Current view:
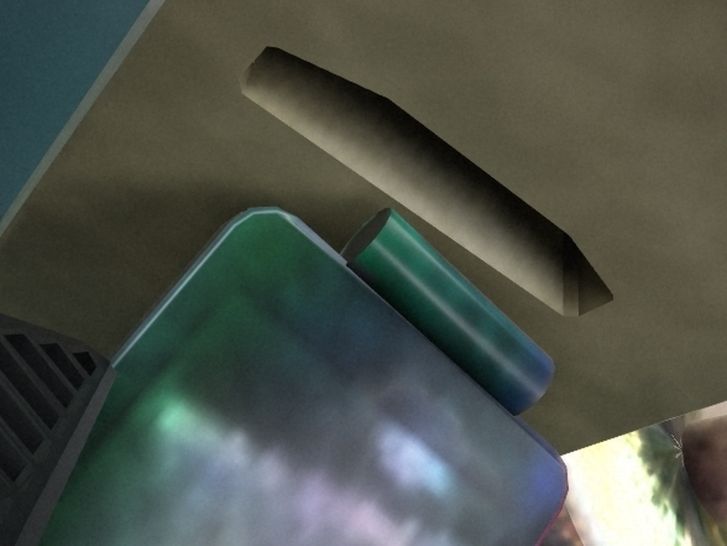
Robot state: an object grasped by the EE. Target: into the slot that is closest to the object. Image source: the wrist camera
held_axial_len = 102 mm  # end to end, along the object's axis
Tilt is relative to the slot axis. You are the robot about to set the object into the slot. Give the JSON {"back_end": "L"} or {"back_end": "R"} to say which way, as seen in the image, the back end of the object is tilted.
{"back_end": "L"}
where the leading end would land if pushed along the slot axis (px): (472, 244)
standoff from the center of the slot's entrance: 6.0 mm

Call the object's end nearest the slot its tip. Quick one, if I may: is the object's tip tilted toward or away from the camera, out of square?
Toward

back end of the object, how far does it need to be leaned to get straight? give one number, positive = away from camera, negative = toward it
-19°
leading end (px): (469, 284)

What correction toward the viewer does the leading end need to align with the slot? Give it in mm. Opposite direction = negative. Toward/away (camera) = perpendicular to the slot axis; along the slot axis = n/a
+7.9
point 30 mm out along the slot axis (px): (420, 441)
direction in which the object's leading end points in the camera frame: [0.60, -0.76, 0.26]
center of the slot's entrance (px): (450, 194)
